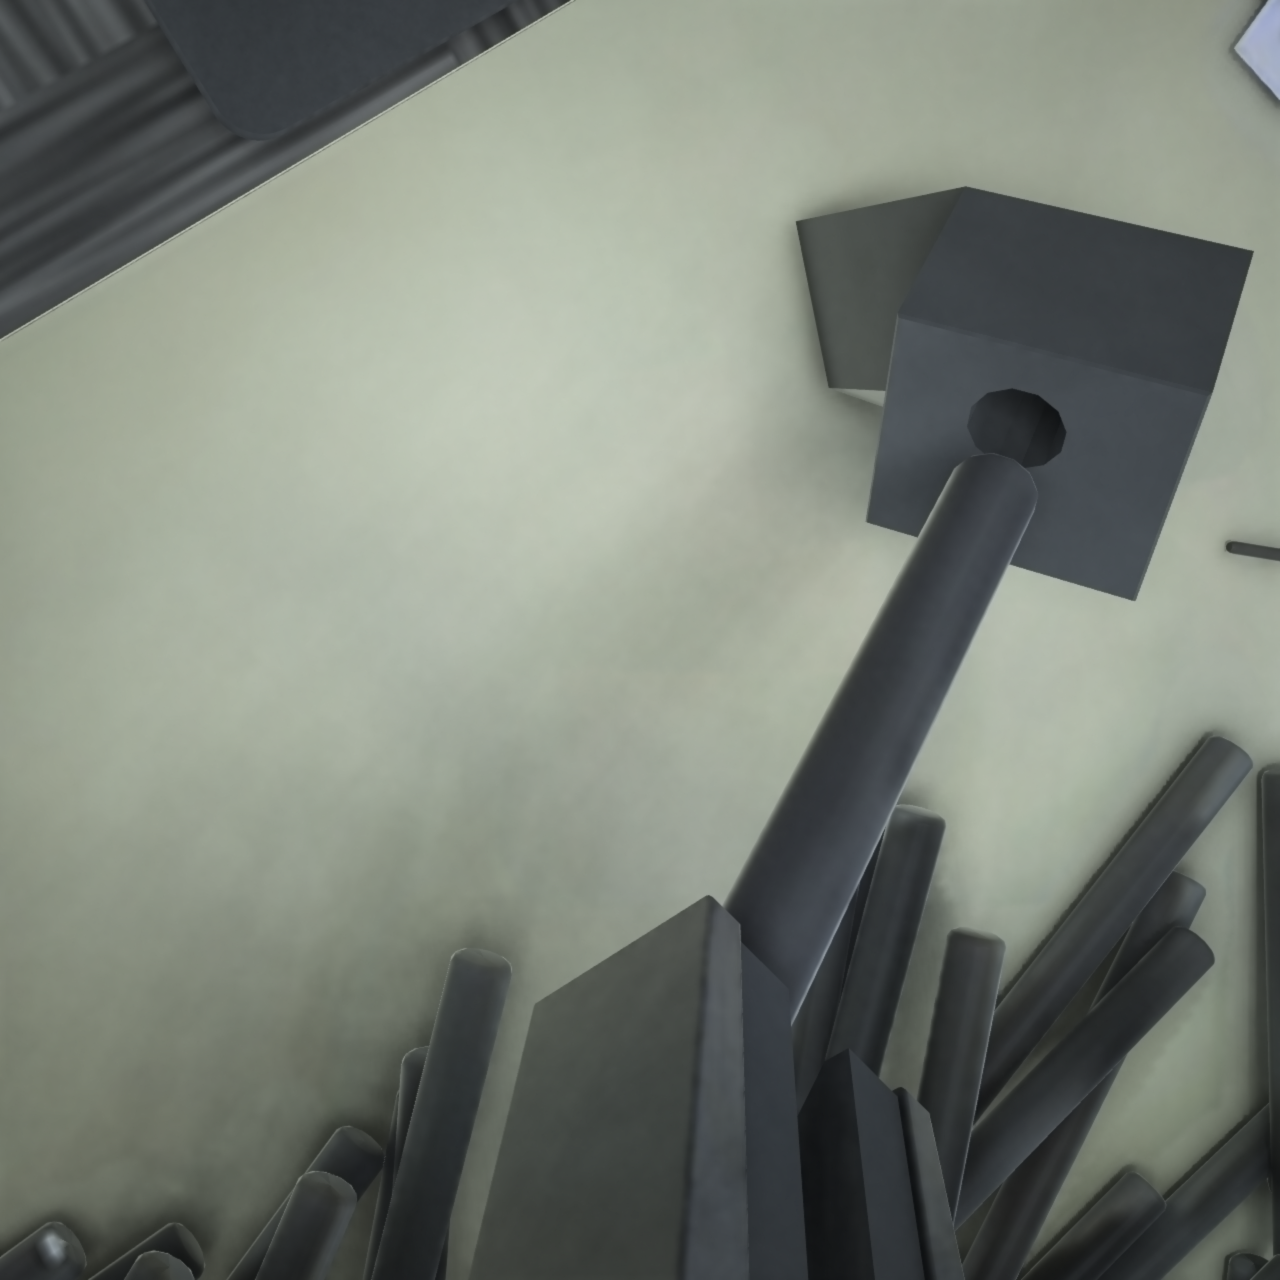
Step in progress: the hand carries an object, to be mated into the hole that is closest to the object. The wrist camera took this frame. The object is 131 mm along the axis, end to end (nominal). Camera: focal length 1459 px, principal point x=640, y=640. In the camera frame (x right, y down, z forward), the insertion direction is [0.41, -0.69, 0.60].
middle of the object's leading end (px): x=998, y=481
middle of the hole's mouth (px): x=1016, y=429
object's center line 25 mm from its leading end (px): x=929, y=619
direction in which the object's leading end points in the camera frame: [0.46, -0.70, 0.55]
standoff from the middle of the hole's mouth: 17.6 mm
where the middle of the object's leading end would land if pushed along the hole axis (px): x=1032, y=398
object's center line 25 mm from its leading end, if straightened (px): x=941, y=618
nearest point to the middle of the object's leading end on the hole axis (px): x=981, y=512
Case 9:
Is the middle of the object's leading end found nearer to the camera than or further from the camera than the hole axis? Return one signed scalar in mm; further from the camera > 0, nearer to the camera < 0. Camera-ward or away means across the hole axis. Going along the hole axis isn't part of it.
-5.9
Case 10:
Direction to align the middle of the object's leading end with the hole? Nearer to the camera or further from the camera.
further
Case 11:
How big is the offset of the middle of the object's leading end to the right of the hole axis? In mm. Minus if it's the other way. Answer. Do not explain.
0.5
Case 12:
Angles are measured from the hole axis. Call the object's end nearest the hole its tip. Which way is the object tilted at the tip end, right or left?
Right
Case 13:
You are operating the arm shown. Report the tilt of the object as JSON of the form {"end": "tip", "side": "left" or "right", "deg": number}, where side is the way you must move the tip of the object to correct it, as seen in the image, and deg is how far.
{"end": "tip", "side": "left", "deg": 3}
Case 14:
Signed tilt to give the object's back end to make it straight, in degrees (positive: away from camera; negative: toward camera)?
-2°
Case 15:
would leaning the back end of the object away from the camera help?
no
